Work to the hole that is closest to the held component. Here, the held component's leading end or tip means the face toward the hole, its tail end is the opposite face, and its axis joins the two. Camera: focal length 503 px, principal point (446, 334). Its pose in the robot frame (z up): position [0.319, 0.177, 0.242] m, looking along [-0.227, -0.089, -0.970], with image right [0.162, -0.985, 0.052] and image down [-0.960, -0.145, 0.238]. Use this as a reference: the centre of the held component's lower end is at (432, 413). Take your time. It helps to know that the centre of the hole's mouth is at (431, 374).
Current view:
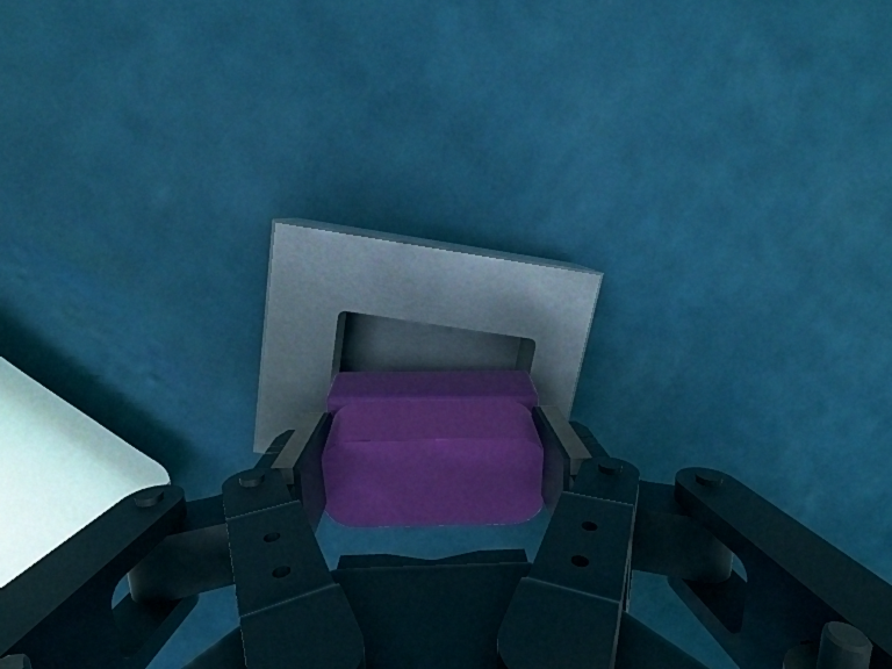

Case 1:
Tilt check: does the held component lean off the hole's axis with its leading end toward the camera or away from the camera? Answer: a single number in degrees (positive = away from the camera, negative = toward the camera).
-8

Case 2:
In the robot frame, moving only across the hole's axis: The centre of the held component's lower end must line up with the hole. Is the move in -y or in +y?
+y

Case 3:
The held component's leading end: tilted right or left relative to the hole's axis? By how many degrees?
right, 1 degree

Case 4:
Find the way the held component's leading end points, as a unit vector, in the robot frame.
[0.14, 0.01, -0.99]

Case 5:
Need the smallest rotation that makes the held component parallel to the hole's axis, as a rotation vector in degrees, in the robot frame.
[0, 8, 0]

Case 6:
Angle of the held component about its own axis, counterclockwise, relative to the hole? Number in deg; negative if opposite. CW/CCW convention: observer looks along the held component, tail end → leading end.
9

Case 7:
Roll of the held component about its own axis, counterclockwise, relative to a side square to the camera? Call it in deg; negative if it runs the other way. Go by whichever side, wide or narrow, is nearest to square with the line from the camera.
-1

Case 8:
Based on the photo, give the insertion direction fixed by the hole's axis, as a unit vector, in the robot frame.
[0.00, 0.00, -1.00]

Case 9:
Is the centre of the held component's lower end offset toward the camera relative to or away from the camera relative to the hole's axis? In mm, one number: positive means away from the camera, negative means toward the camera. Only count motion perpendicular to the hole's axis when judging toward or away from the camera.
13

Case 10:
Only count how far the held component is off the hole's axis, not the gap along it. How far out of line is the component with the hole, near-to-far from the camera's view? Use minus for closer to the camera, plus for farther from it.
+13 mm

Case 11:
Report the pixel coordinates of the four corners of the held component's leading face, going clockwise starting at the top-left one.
(334, 371), (529, 369), (523, 451), (340, 454)

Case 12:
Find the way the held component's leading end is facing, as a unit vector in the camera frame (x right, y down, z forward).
[-0.04, -0.37, 0.93]

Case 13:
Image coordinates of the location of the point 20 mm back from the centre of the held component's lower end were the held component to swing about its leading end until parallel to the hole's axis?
(434, 438)

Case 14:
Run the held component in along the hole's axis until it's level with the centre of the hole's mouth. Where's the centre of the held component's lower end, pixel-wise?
(432, 409)
